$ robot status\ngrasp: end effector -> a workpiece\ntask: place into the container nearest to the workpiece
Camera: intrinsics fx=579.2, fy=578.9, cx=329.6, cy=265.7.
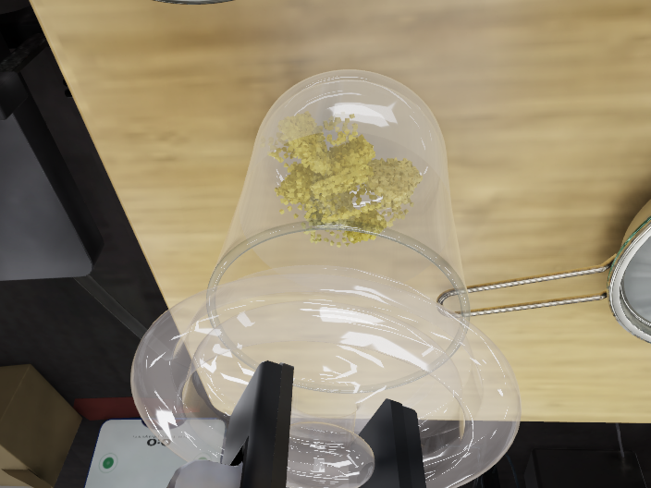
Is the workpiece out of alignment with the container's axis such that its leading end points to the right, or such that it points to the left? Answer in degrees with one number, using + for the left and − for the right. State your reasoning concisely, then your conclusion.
Leading end at (328, 362)
20 mm back along its center line: (320, 435)
If it were straight, that would be at (322, 435)
The difference has a component of 1.8 px to the left
At about 4.4 px/mm, that's 1.8 / 4.4 = 0.4 mm
Its back end leans asin(0.4 / 20) = 1° that way, so its leading end points to the right
Final answer: -1
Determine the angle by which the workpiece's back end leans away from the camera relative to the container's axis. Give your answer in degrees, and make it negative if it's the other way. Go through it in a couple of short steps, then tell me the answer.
Leading end at (328, 362)
20 mm back along its center line: (320, 435)
If it were straight, that would be at (322, 435)
The difference has a component of 0.1 px further from the camera
At about 2.16 px/mm, that's 0.1 / 2.16 = 0.0 mm
Its back end leans asin(0.0 / 20) = 0° that way
Final answer: 0
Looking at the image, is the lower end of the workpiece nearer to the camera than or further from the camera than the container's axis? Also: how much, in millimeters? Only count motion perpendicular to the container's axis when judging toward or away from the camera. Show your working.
Leading end at (328, 362), container at (336, 322)
Gap along the axis ≈ 35.7 mm
Pushed straight in, it lands at (337, 262)
Its miss has a component of 60.1 px nearer to the camera
Scale that way ≈ 2.14 px/mm
Offset = 60.1 / 2.14 = 28.1 mm
Final answer: 28.1 mm nearer
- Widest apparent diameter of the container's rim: 249 px
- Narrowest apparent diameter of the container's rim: 158 px
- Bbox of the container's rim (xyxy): [213, 230, 462, 390]
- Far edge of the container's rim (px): (330, 390)
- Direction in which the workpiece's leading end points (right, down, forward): [0.09, -0.71, 0.70]
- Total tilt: 1°
